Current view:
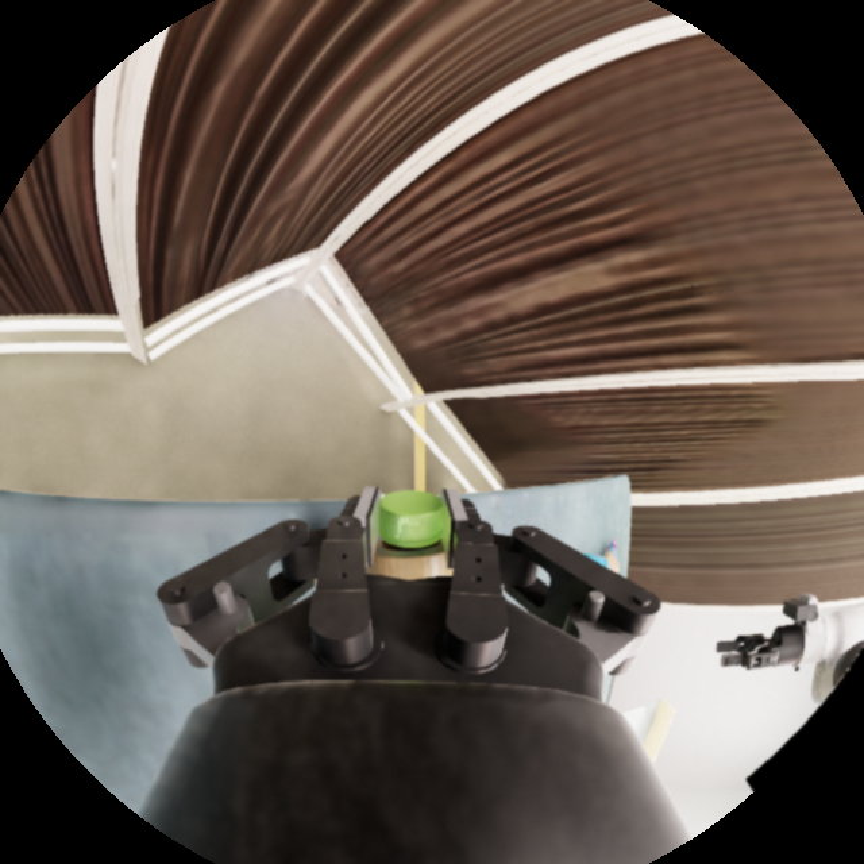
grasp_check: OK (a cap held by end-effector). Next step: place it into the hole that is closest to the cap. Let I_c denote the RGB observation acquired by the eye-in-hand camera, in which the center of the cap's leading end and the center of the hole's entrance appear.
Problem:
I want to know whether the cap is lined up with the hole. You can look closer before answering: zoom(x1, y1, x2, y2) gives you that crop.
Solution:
zoom(340, 470, 480, 610)
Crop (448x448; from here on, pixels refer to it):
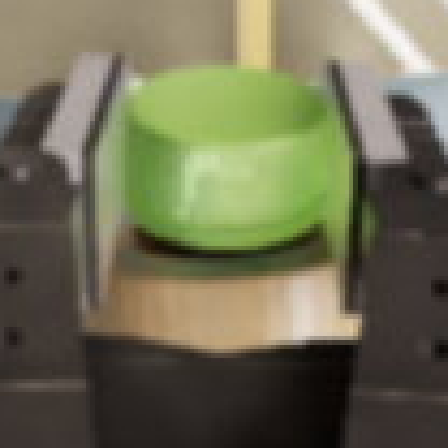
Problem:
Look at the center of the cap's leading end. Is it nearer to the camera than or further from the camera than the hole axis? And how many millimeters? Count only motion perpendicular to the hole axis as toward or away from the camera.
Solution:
Unclear from this view: somewhere between 7.0 mm nearer and 5.0 mm further. A closer look or another angle would help.
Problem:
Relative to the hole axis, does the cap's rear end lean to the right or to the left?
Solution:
right
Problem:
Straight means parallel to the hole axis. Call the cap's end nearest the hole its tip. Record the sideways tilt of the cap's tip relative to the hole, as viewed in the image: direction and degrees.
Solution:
Left, 4°
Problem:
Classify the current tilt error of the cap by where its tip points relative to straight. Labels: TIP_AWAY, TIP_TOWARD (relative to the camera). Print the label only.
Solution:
TIP_AWAY
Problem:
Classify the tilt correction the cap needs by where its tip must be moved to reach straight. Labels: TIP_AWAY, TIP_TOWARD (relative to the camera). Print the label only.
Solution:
TIP_TOWARD
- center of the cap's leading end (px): [225, 197]
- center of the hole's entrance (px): [227, 230]
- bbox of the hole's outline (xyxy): [126, 207, 328, 259]
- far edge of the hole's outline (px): [225, 207]
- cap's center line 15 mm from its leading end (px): [227, 105]
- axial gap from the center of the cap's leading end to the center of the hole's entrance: 6.3 mm
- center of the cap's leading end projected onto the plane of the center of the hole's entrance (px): [228, 238]
